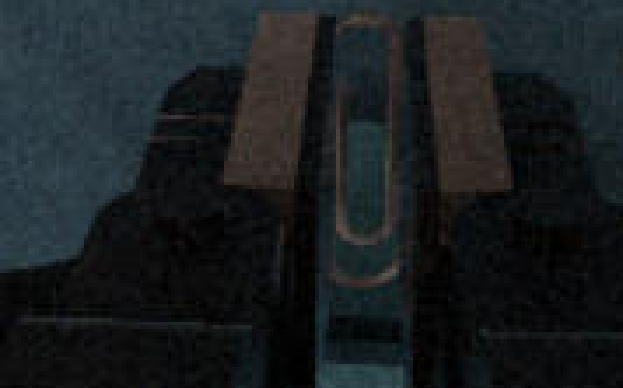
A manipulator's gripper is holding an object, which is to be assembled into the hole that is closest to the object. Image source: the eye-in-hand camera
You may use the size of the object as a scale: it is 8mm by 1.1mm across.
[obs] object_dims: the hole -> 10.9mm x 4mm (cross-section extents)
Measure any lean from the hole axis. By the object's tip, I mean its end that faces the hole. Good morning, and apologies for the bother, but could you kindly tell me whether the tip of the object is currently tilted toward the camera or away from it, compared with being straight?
Away
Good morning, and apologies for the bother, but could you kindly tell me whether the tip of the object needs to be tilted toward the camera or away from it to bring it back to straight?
Toward
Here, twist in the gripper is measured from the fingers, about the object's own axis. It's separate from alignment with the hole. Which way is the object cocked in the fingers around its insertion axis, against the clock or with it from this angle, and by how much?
Against the clock, 13°
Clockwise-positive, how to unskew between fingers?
+13°
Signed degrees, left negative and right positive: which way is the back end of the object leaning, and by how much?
+5°
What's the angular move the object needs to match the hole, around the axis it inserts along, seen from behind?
23 degrees clockwise
